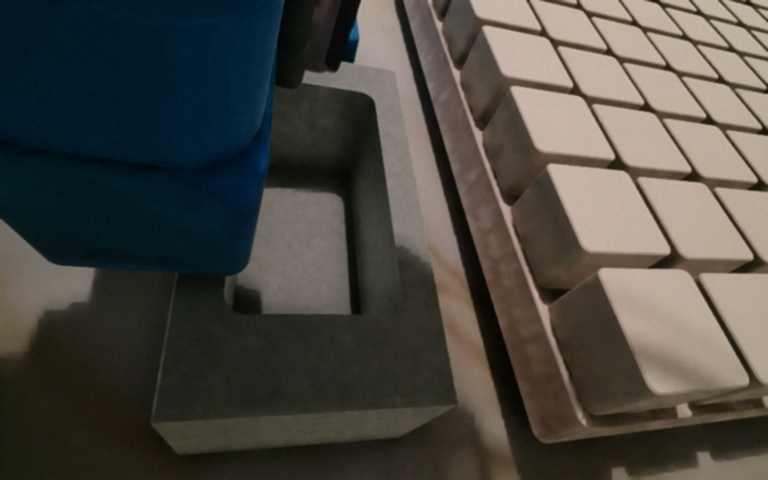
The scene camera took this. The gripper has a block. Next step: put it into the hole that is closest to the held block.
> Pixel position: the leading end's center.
(175, 113)
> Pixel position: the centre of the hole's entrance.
(315, 178)
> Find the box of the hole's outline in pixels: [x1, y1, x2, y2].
[221, 73, 405, 314]
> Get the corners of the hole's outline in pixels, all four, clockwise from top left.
(245, 73), (373, 94), (405, 314), (221, 313)
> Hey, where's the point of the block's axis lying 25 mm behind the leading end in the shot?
(162, 13)
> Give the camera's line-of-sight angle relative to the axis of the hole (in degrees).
41.4°
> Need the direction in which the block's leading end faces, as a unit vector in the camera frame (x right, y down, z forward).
[-0.35, 0.32, 0.88]
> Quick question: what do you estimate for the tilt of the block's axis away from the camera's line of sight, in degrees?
33.7°
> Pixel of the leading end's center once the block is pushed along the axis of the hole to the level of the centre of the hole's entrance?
(180, 147)
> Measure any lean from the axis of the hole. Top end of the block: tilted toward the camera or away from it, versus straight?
Toward
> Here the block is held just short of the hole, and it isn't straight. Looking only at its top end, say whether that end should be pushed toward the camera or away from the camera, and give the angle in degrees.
Away from the camera, 13.7°
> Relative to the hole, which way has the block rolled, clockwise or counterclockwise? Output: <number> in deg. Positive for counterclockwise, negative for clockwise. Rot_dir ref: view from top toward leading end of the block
-0.5
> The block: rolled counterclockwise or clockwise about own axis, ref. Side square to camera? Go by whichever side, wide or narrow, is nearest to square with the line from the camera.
Clockwise
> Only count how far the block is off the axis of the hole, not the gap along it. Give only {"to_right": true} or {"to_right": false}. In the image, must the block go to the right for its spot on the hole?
{"to_right": true}
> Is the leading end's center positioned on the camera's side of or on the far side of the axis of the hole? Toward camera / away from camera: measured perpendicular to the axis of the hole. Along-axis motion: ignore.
Far side
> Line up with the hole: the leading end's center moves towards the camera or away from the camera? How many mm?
Towards, 6.2 mm
